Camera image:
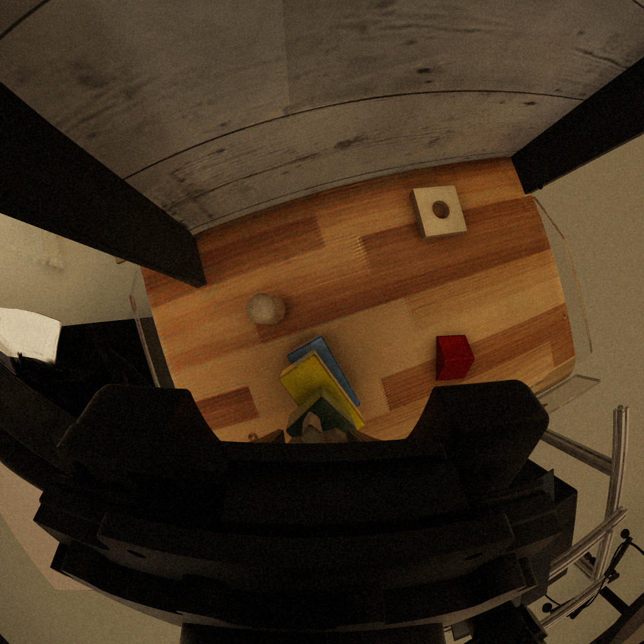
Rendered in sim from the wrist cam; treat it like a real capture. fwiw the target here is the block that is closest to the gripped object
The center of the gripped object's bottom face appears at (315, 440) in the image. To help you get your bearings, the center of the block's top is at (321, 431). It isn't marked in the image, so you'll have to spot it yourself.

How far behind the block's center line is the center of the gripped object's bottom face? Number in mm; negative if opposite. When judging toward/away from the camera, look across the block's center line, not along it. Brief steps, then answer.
Leading end at (315, 440), block at (321, 431)
Gap along the axis ≈ 6.9 mm
Pushed straight on, it lands at (315, 435)
Its miss has a component of 3.8 px away from the viewer
Scale that way ≈ 1.63 px/mm
Offset = 3.8 / 1.63 = 2.3 mm
Answer: +2.3
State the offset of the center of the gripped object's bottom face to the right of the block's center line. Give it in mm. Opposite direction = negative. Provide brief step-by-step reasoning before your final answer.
Leading end at (315, 440), block at (321, 431)
Gap along the axis ≈ 6.9 mm
Pushed straight on, it lands at (315, 435)
Its miss has a component of 6.7 px to the left
Scale that way ≈ 1.79 px/mm
Offset = 6.7 / 1.79 = 3.7 mm
Answer: -3.7
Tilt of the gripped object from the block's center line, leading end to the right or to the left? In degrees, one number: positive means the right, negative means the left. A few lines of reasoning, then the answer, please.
Leading end at (315, 440)
10 mm back along its center line: (315, 446)
If it were straight, that would be at (316, 447)
The difference has a component of 0.1 px to the left
At about 1.96 px/mm, that's 0.1 / 1.96 = 0.1 mm
Its back end leans asin(0.1 / 10) = 1° that way, so its leading end points to the right
Answer: +1
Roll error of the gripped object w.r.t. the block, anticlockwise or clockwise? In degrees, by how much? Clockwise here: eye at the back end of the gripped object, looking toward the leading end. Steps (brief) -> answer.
Across its leading end, its midline runs from (296, 429) to (334, 451)
Matched to the block, that would run from (299, 425) to (331, 454)
So it's rolled about 12° anticlockwise
Answer: 12 deg anticlockwise
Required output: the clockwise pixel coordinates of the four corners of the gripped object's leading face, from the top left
(309, 410), (346, 433), (321, 468), (284, 447)
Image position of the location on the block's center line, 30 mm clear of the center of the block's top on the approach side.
(324, 453)
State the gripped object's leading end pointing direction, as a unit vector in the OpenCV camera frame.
[-0.03, 0.04, 1.00]
